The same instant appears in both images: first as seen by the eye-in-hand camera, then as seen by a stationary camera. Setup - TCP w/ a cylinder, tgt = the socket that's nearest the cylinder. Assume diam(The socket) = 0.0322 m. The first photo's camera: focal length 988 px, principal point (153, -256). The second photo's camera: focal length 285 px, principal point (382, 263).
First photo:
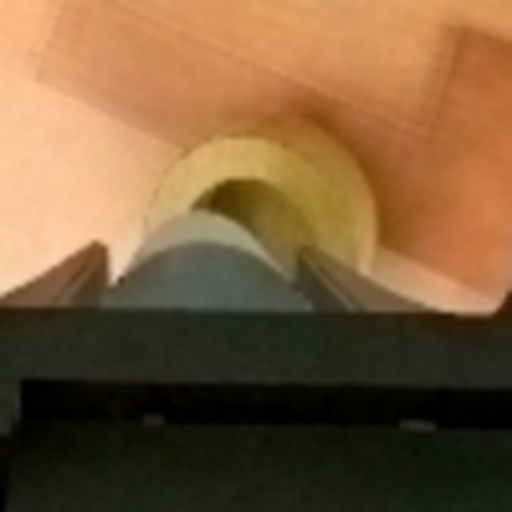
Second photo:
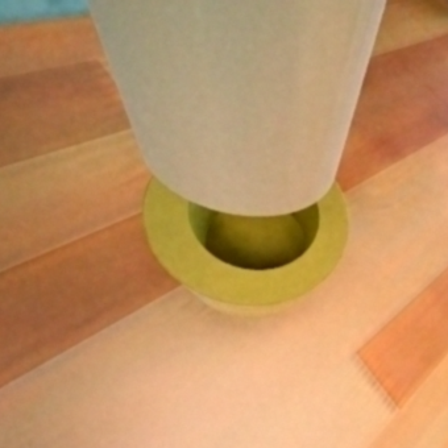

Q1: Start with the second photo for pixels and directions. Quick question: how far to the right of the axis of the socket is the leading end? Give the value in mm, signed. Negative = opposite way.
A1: -1.6

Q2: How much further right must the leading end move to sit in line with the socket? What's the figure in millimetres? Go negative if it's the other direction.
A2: +1.6

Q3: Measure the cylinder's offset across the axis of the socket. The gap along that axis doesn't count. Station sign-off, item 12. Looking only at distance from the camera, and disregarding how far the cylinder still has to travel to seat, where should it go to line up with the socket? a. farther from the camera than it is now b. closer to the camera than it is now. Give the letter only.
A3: a

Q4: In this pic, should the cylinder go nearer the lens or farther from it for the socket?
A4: Farther

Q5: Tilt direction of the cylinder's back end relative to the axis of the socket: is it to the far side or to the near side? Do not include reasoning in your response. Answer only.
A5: Far side

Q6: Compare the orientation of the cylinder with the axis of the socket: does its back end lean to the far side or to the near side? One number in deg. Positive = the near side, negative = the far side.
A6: -17
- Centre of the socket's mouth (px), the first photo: (247, 254)
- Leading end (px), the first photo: (200, 292)
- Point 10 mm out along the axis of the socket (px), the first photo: (237, 265)
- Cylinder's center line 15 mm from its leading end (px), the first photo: (200, 302)
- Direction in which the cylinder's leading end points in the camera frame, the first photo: [0.04, 0.39, 0.92]
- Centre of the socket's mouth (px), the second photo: (259, 211)
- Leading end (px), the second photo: (250, 151)
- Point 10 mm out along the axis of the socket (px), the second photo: (259, 194)
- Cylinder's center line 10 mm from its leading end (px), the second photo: (249, 92)
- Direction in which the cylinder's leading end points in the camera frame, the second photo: [-0.35, 0.53, 0.77]
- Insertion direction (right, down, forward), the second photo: [-0.39, 0.25, 0.89]
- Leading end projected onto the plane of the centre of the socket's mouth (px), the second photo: (252, 220)
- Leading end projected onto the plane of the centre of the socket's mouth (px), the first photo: (233, 254)
